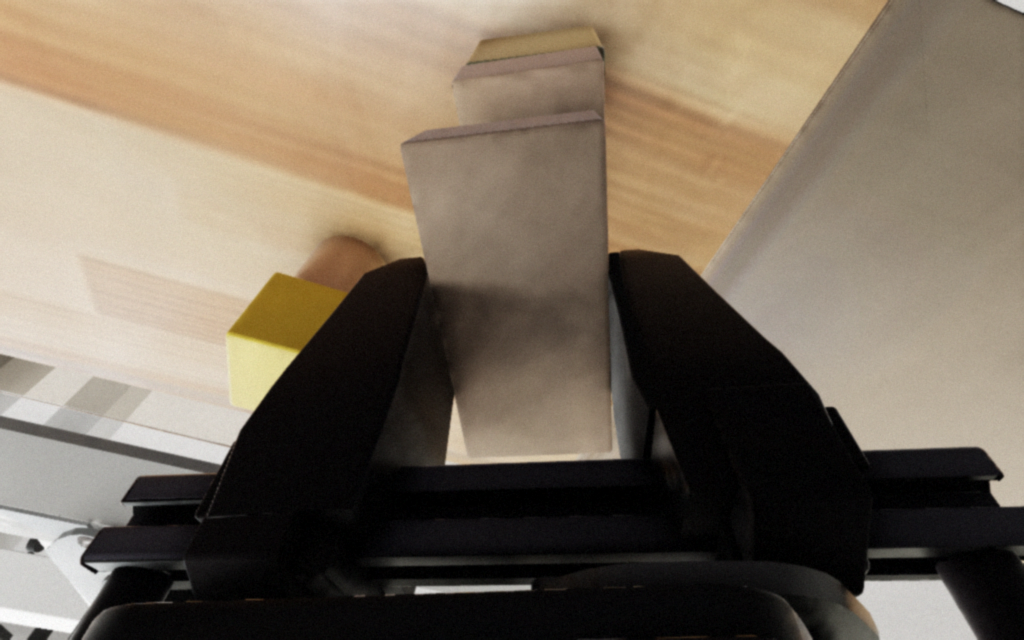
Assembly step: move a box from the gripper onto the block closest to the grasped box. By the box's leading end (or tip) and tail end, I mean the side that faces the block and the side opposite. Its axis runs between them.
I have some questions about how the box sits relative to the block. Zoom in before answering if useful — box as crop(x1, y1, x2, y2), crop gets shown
crop(230, 10, 780, 560)
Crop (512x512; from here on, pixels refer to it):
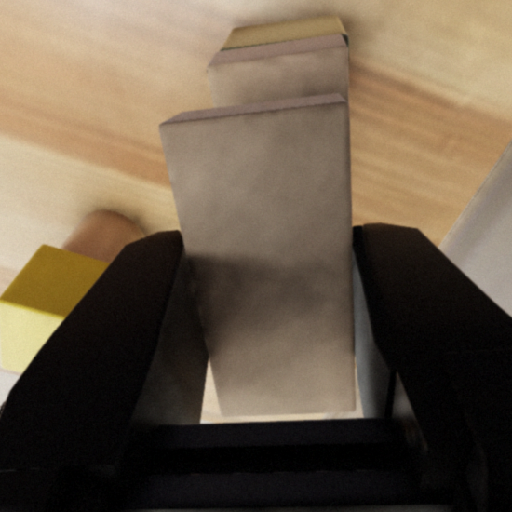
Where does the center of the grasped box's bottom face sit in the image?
(275,256)
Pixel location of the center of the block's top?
(283,129)
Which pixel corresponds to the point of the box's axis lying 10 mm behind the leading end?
(273,278)
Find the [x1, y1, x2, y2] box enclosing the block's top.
[203, 44, 351, 196]
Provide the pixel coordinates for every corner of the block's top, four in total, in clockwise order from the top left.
(203,65), (349,44), (351,184), (230,196)
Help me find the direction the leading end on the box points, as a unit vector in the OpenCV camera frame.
[0.07, -0.48, 0.88]
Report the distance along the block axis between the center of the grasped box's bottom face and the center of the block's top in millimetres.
23.6 mm
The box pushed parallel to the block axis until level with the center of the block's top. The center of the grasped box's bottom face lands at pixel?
(278,202)
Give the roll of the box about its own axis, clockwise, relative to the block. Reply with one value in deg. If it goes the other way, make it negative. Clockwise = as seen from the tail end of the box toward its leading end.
0.5
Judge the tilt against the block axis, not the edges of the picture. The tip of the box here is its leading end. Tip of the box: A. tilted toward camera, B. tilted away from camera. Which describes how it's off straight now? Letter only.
B
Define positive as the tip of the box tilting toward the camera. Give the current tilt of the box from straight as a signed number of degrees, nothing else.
-10.7
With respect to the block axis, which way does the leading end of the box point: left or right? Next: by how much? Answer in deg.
right, 1.1°
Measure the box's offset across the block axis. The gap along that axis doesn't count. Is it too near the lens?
No
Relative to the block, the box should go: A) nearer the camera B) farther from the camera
A
